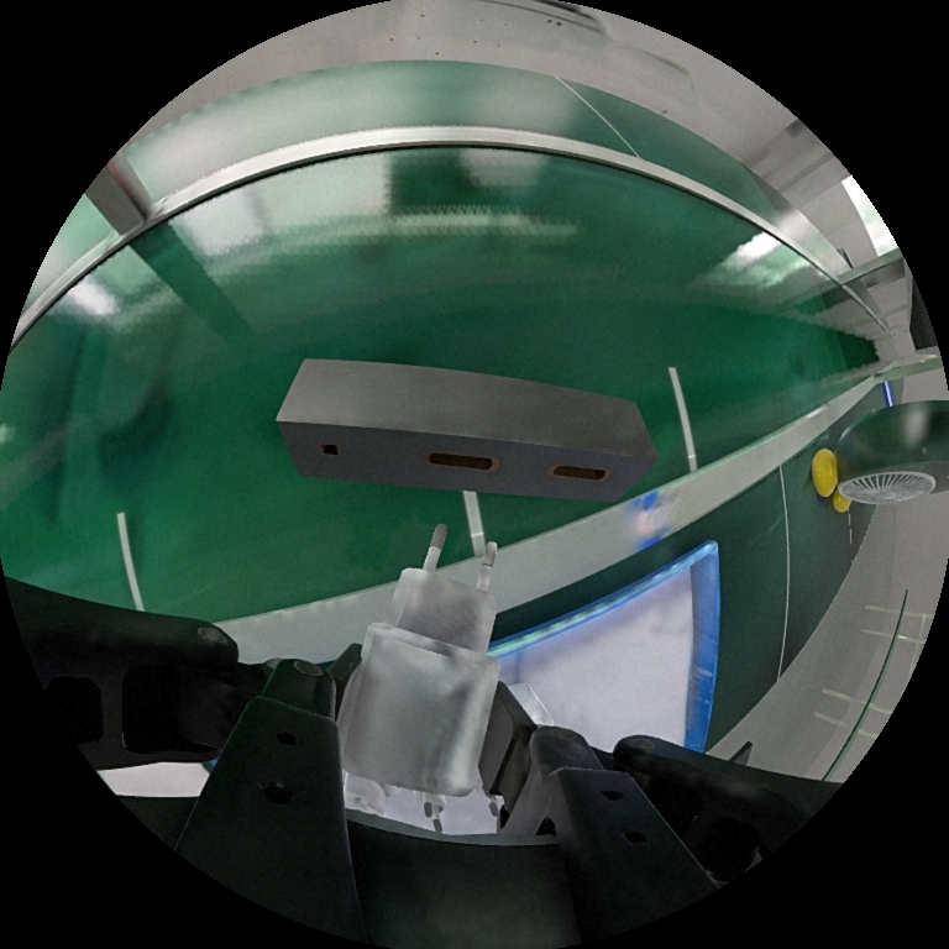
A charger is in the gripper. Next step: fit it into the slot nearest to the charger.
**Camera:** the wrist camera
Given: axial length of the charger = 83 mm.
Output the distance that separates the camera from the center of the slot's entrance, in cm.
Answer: 13.7 cm
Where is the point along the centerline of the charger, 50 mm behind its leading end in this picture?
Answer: (426, 677)
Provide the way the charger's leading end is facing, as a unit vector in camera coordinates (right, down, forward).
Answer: [0.24, -0.79, 0.56]
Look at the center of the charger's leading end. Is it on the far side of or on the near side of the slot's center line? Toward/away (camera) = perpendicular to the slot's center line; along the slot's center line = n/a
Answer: near side
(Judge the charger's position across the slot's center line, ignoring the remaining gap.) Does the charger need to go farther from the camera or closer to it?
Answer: Farther from the camera, by 6 mm.
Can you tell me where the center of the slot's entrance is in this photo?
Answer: (460, 461)
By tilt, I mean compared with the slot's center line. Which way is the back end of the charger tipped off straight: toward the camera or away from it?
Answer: The back end is tipped toward the camera.
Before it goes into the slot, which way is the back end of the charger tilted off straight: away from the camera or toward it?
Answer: The back end is tilted 2° toward the camera.
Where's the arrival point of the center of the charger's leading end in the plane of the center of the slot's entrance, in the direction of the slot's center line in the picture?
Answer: (467, 452)
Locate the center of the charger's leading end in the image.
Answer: (468, 533)
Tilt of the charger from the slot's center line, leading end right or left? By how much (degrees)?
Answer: right, 15°
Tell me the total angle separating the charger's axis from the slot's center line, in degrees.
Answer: 15°
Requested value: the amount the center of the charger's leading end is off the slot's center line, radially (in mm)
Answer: 7 mm
